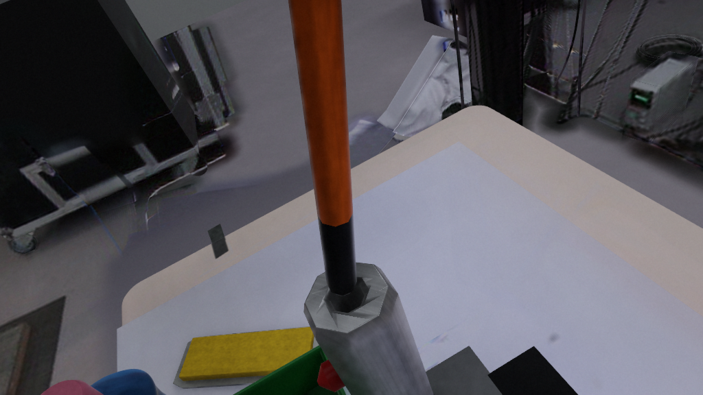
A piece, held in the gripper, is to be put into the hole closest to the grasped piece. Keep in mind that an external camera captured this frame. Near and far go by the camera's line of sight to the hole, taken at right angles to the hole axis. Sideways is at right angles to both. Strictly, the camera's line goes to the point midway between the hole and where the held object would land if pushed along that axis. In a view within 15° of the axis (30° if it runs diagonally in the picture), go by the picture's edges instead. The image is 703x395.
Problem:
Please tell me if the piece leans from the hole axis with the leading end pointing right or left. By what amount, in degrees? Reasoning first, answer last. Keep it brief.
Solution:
Leading end at (342, 289)
50 mm back along its center line: (326, 125)
If it were straight, that would be at (264, 129)
The difference has a component of 56.9 px right
At about 5.59 px/mm, that's 56.9 / 5.59 = 10.2 mm
Its rear end leans asin(10.2 / 50) = 12° that way, so its leading end points left
Answer: 12° left

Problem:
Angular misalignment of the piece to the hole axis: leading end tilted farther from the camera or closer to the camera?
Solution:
farther
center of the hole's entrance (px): (345, 294)
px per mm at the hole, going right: 3.9
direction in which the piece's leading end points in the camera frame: [0.04, 0.72, 0.69]
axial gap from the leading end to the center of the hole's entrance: 2.4 mm
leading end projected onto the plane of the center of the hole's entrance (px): (345, 294)
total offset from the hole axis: 0.2 mm
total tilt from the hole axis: 13°
